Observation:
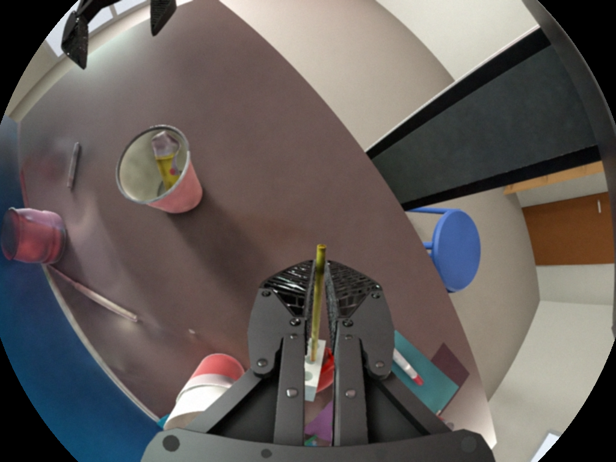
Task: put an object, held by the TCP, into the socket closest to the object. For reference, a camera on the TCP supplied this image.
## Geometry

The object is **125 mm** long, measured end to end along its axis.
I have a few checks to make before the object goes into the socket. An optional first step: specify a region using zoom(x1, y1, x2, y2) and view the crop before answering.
zoom(280, 300, 380, 400)
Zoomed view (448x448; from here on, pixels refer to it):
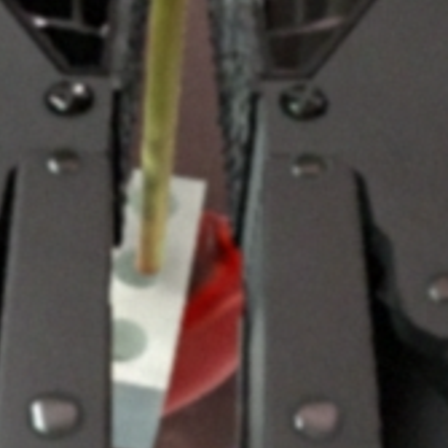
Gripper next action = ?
Tilt the object's tail end 3 degrees to the right and 2 degrees further from the camera, pivoting on its leading end. Shift the object 2.3 mm to the left. Then guide it straight in.
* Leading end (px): (149,265)
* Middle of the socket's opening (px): (138,268)
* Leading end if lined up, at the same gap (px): (139,263)
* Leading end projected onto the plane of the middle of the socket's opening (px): (148,270)
